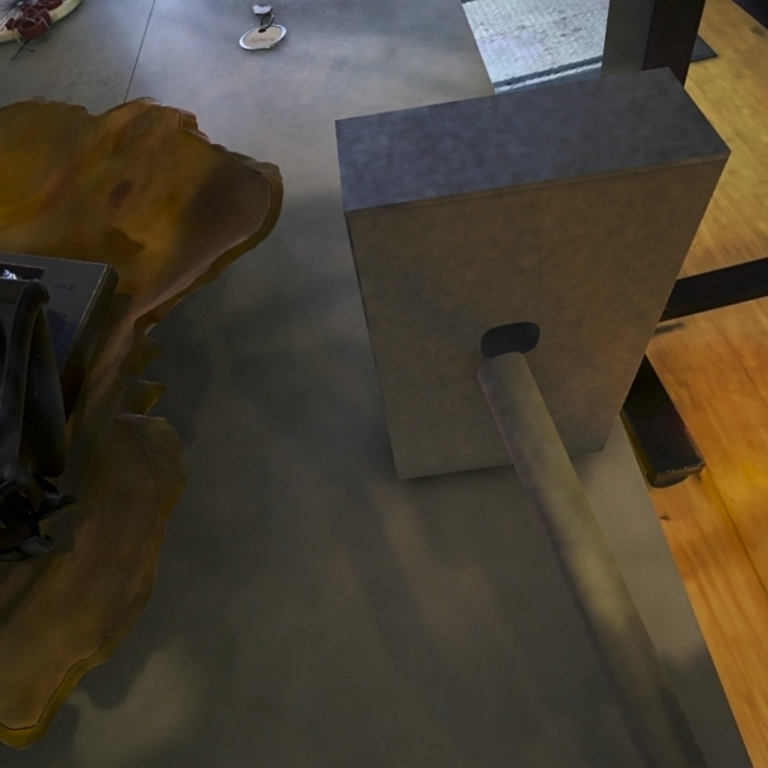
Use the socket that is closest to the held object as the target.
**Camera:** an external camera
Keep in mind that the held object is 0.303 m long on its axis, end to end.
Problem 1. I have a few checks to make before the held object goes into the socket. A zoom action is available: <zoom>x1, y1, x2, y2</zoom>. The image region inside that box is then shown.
<zoom>360, 280, 600, 520</zoom>
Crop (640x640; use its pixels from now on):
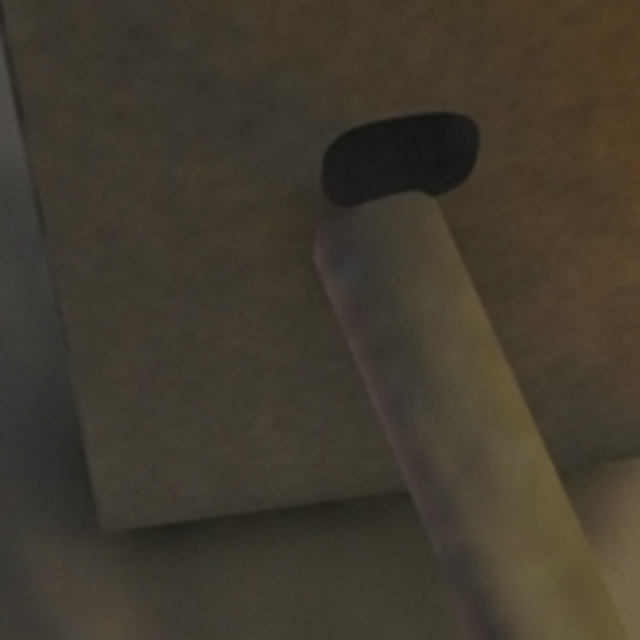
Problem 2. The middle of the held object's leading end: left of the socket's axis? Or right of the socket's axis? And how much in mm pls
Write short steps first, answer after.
Leading end at (368, 218), socket at (399, 162)
Gap along the axis ≈ 5.3 mm
Pushed straight in, it lands at (355, 169)
Its miss has a component of 44.4 px left
Scale that way ≈ 11.85 px/mm
Offset = 44.4 / 11.85 = 3.7 mm
=> left, 3.7 mm
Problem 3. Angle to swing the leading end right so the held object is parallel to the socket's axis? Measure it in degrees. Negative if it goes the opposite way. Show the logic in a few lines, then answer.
Leading end at (368, 218)
20 mm back along its center line: (461, 434)
If it were straight, that would be at (424, 424)
The difference has a component of 33.0 px right
At about 13.08 px/mm, that's 33.0 / 13.08 = 2.5 mm
Its rear end leans asin(2.5 / 20) = 7° that way, so its leading end points left
=> 7
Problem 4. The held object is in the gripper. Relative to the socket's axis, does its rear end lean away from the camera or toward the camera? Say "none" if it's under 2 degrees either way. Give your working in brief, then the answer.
If it were straight, the held object would be seen about 55° from end-on
It's seen about 68° from end-on
Its rear end leans 68 - 55 = 13° away from the camera, so its leading end points toward the camera
=> away
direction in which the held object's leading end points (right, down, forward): [-0.29, -0.87, 0.41]
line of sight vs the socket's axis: 54 degrees
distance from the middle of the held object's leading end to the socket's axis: 3.8 mm
